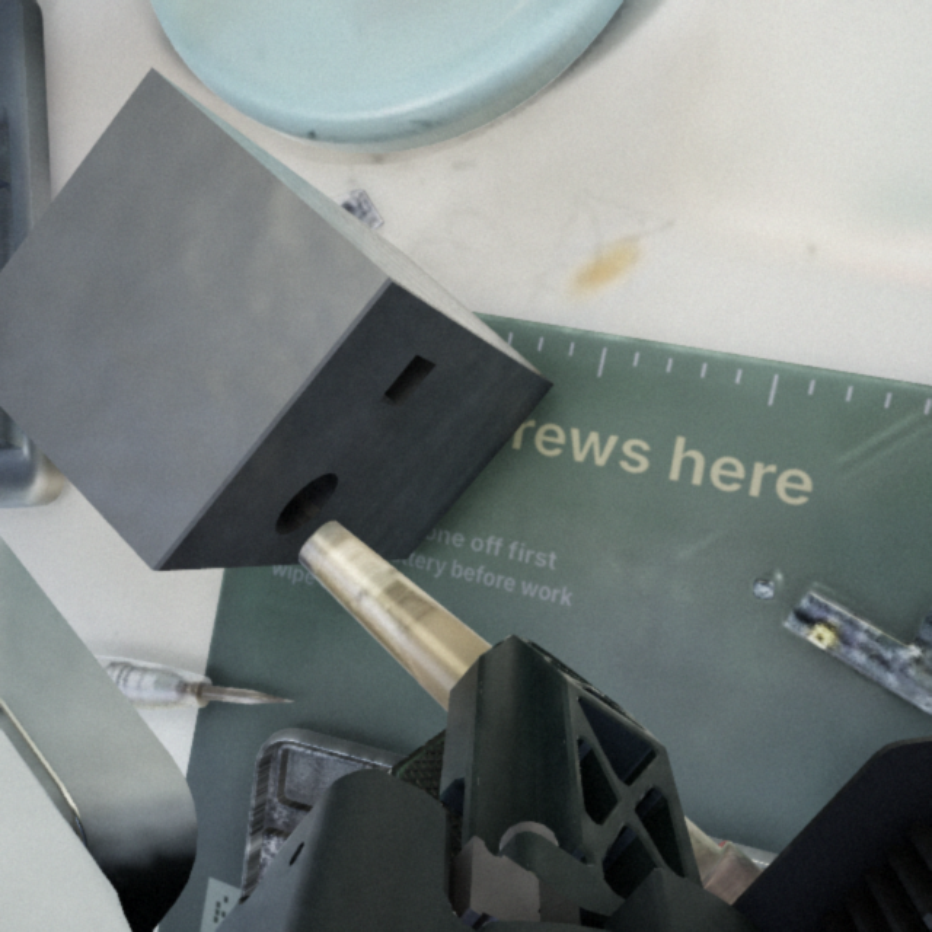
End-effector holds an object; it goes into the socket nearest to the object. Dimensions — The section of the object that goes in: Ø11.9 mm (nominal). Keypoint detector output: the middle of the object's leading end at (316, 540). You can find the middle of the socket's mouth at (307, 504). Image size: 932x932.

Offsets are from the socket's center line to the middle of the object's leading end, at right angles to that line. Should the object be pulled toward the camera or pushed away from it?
pushed

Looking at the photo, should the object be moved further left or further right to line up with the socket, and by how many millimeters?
Further right, 3.2 mm

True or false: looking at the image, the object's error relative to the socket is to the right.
False

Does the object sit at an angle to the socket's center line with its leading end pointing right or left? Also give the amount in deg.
Left, 3°

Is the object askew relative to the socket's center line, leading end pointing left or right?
Left

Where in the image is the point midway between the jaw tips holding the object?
(500, 695)

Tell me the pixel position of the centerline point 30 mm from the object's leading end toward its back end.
(451, 661)

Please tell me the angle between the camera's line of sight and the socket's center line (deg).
70°

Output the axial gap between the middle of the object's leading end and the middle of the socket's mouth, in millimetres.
7.5 mm

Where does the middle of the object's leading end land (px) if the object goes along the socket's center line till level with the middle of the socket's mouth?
(286, 510)
